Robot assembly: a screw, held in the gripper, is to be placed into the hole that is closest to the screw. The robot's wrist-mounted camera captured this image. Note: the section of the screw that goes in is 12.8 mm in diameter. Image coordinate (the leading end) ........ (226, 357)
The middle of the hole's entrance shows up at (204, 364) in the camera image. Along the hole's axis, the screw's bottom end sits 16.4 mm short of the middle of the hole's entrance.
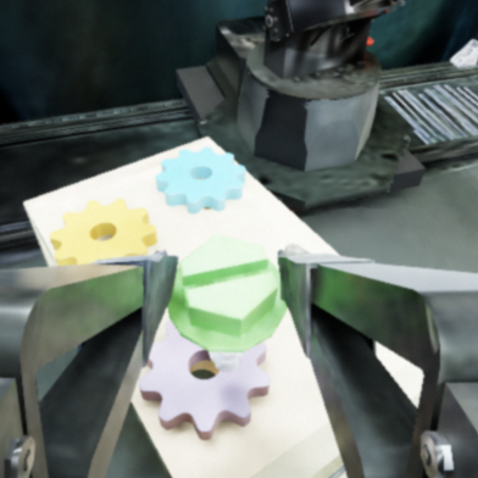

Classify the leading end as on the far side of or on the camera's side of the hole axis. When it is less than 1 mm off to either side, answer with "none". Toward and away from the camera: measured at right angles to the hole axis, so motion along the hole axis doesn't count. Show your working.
Leading end at (226, 357), hole at (204, 364)
Gap along the axis ≈ 16.4 mm
Pushed straight in, it lands at (226, 379)
Its miss has a component of 16.2 px towards the camera
Scale that way ≈ 2.27 px/mm
Offset = 16.2 / 2.27 = 7.1 mm
=> Camera's side
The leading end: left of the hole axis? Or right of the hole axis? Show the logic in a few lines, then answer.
Leading end at (226, 357), hole at (204, 364)
Gap along the axis ≈ 16.4 mm
Pushed straight in, it lands at (226, 379)
Its miss has a component of 21.8 px right
Scale that way ≈ 2.5 px/mm
Offset = 21.8 / 2.5 = 8.7 mm
=> Right
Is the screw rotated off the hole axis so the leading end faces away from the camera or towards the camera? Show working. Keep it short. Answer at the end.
Leading end at (226, 357)
50 mm back along its center line: (229, 292)
If it were straight, that would be at (227, 269)
The difference has a component of 21.5 px towards the camera
At about 2.69 px/mm, that's 21.5 / 2.69 = 8.0 mm
Its rear end leans asin(8.0 / 50) = 9° that way, so its leading end points away from the camera
=> Away
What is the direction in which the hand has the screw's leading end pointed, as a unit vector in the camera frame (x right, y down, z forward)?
[-0.03, 0.57, 0.82]
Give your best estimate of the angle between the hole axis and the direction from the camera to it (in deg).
30°
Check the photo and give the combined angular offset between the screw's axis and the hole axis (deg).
9°
